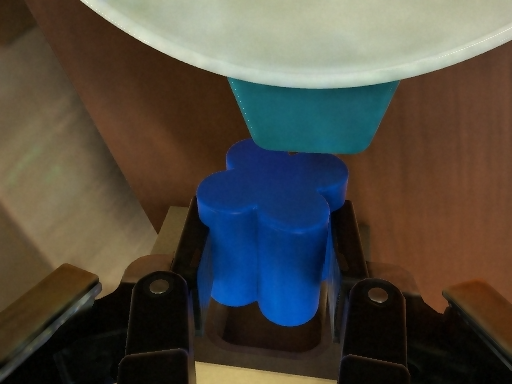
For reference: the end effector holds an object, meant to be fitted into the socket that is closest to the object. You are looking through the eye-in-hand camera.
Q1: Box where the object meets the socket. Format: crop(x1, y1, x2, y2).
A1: crop(130, 74, 440, 384)
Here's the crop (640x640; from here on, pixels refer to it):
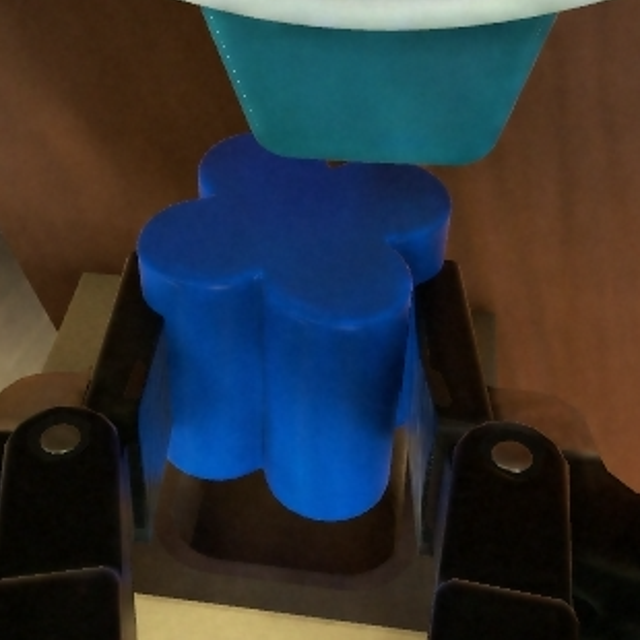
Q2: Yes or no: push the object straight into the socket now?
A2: No. Roll the object 15 degrees anticlockwise, as seen from its back end. Then guide it straight in.
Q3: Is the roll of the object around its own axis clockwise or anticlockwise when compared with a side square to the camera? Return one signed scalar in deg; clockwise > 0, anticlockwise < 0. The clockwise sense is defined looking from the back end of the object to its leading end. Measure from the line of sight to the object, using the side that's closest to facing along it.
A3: 21
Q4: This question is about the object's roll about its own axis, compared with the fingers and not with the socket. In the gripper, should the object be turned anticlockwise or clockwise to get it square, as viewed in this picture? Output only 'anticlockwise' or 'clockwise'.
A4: anticlockwise
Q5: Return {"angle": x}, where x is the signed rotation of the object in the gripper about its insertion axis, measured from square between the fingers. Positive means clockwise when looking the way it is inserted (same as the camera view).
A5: {"angle": 21}
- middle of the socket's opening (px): (293,471)
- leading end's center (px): (293,412)
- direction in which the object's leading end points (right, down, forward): [0.01, 0.76, 0.65]
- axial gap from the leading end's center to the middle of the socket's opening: 14.7 mm
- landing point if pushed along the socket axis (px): (292,469)
